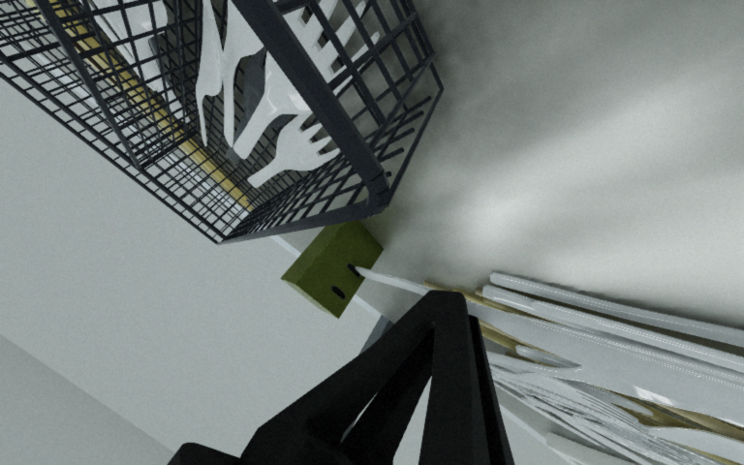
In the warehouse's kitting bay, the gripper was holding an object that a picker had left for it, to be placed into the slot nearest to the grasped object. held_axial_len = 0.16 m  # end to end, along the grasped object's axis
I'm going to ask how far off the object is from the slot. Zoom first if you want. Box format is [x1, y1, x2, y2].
[330, 230, 430, 330]
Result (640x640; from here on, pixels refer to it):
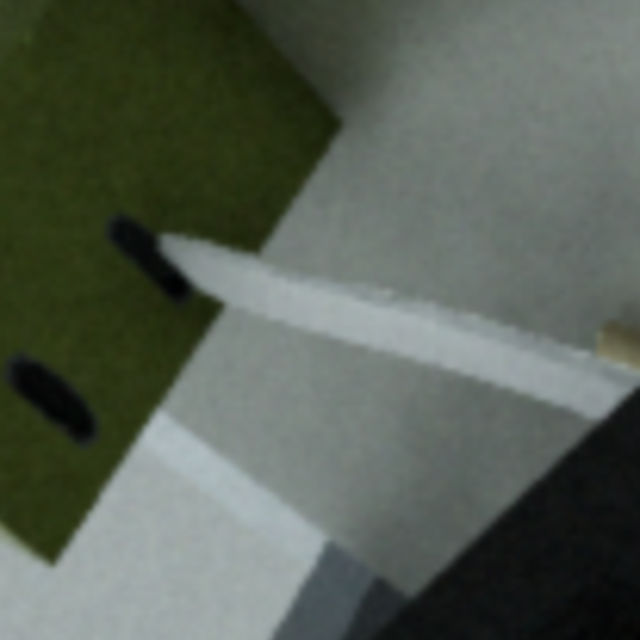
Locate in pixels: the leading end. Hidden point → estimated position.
(181, 262)
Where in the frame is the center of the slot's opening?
(153, 257)
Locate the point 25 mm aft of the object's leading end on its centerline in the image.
(317, 310)
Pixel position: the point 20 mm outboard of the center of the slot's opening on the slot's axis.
(264, 274)
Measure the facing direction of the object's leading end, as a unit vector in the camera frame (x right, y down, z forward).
[-0.56, -0.04, 0.83]
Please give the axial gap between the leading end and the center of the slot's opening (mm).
6.0
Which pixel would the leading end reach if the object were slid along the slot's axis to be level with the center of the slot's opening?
(150, 257)
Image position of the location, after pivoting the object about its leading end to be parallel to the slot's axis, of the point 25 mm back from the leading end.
(333, 285)
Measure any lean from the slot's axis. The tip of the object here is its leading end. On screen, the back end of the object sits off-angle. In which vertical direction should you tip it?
Up
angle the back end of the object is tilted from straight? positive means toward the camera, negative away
+3°
